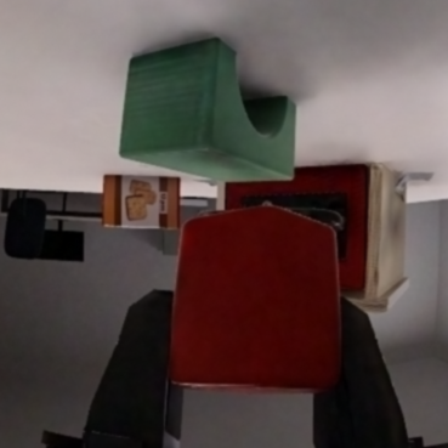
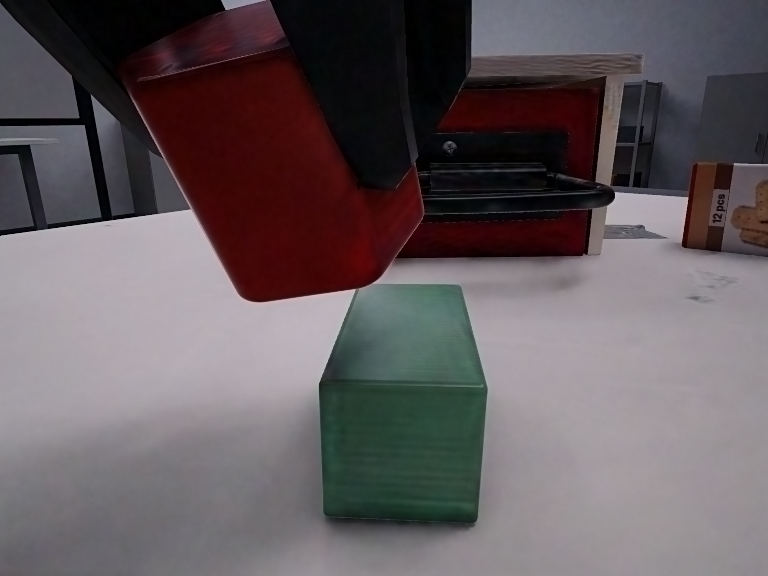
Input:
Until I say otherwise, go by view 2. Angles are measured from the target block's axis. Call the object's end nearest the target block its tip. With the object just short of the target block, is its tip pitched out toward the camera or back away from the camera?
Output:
Back away from the camera
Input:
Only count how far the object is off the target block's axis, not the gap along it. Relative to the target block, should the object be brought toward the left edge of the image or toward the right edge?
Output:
It should be brought toward the right edge.
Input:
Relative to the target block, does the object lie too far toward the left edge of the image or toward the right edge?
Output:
It lies too far toward the left edge.
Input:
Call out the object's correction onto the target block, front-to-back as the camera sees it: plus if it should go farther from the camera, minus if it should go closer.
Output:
+5.3 mm
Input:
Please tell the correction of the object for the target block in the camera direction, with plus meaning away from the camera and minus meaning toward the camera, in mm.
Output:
+5.3 mm
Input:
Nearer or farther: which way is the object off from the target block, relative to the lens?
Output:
Nearer
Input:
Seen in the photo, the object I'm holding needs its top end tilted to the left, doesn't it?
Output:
No
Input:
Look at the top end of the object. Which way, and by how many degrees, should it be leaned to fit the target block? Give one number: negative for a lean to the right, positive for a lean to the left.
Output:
-12°
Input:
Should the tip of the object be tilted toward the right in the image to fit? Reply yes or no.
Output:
no
